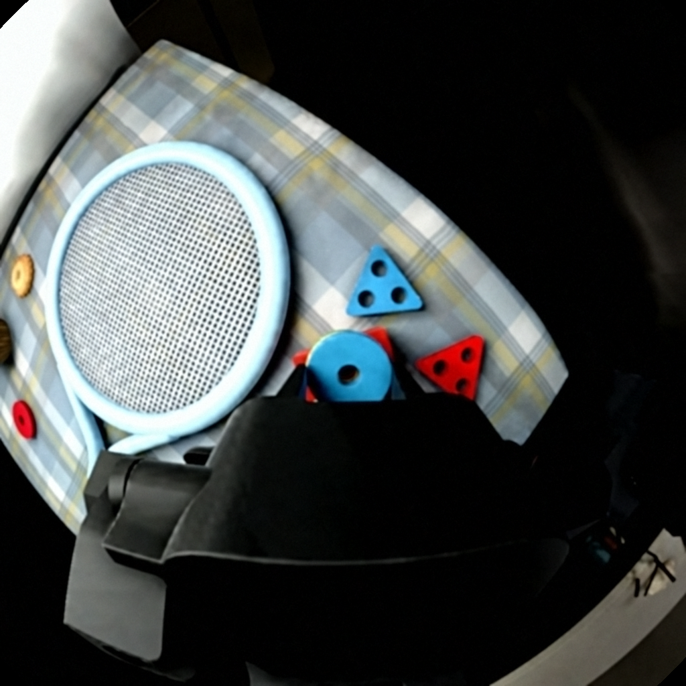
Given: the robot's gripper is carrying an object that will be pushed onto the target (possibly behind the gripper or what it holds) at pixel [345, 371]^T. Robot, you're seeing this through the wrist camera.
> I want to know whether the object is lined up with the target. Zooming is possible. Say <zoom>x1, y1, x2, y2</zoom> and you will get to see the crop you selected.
<zoom>280, 290, 430, 440</zoom>
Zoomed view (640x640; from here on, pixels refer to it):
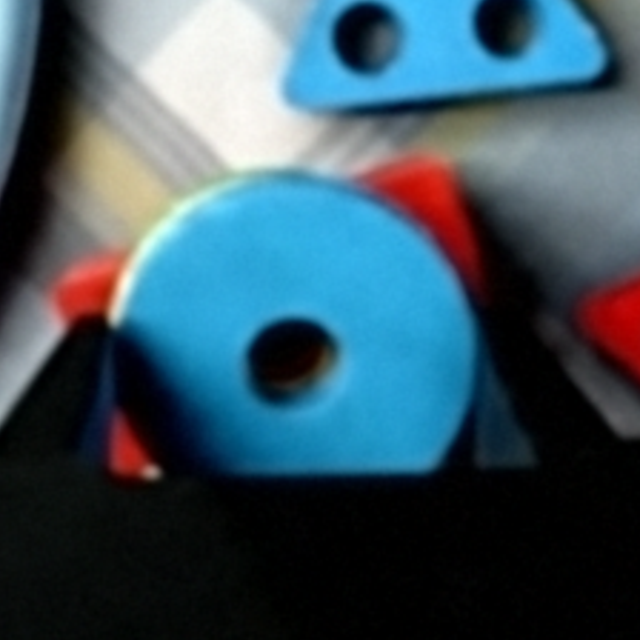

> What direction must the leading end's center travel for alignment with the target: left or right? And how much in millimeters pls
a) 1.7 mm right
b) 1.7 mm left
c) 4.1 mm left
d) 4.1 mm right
b

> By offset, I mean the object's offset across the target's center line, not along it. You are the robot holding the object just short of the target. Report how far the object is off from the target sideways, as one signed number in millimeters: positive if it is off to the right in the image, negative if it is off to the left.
+1.7 mm

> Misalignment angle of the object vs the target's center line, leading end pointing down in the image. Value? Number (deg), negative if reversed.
-9

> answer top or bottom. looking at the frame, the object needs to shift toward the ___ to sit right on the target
bottom

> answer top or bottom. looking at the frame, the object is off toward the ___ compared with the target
top

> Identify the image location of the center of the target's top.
(278, 347)

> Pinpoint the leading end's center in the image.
(293, 344)

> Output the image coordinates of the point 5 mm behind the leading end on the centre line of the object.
(294, 358)

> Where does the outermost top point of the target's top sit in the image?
(279, 175)

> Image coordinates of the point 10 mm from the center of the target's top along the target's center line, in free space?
(280, 363)

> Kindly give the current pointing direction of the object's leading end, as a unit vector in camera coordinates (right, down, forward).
[-0.01, -0.26, 0.97]

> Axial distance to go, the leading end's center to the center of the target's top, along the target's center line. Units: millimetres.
Can't tell exactly when looking along the axis: about 2 to 21 mm. A side view would help.

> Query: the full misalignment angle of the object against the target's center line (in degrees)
9°
